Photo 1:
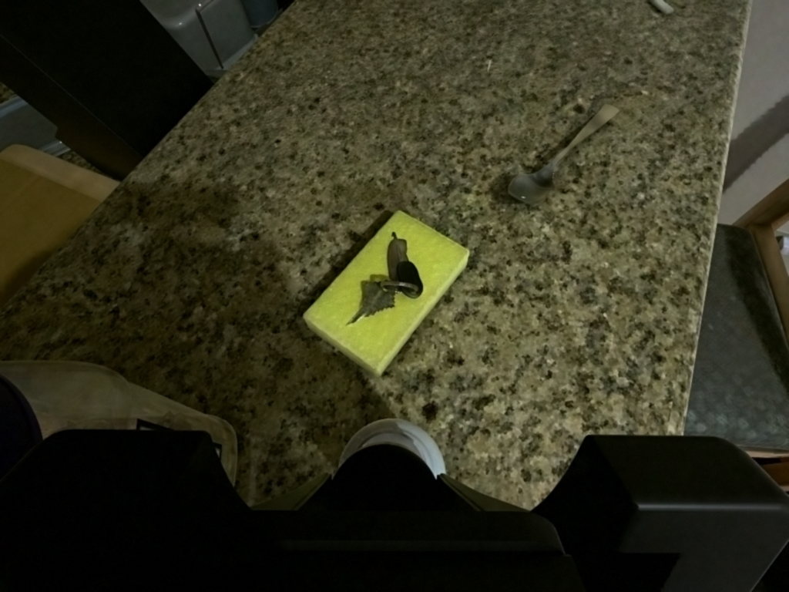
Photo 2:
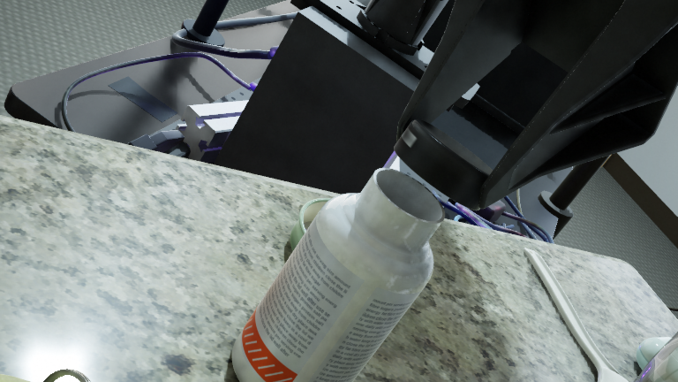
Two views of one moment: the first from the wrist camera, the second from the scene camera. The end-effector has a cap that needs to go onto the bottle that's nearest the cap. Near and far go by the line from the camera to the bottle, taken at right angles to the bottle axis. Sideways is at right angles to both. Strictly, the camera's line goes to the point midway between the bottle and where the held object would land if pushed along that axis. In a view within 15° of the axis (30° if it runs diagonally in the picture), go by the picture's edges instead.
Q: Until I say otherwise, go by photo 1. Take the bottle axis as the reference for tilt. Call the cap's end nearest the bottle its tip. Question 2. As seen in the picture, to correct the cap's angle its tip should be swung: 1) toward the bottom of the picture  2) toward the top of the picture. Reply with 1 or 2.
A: 1

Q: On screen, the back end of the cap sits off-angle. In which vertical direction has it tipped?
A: Down

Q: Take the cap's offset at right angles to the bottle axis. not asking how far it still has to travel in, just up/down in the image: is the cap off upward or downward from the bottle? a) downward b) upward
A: a

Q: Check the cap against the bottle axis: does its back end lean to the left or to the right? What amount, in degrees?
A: 3 deg right

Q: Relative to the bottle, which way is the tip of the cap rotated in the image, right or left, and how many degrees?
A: Left, 3 degrees
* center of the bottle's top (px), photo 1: (388, 470)
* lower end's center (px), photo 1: (384, 496)
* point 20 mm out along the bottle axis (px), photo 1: (385, 466)
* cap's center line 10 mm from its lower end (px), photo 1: (384, 503)
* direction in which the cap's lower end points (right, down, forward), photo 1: [-0.02, 0.24, 0.97]
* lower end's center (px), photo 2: (436, 178)
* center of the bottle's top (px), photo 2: (409, 195)
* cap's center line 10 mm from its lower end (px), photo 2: (451, 157)
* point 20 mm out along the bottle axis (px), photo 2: (438, 153)
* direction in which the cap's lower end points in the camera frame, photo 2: [-0.57, 0.79, 0.23]
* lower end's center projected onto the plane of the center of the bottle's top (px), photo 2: (424, 194)
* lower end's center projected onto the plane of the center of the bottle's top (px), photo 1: (385, 497)

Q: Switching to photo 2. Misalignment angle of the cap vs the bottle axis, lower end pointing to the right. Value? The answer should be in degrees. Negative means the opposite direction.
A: -1

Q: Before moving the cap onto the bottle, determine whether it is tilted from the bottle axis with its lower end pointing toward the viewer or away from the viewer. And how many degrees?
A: 13 deg toward

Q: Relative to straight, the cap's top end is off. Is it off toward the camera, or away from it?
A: away
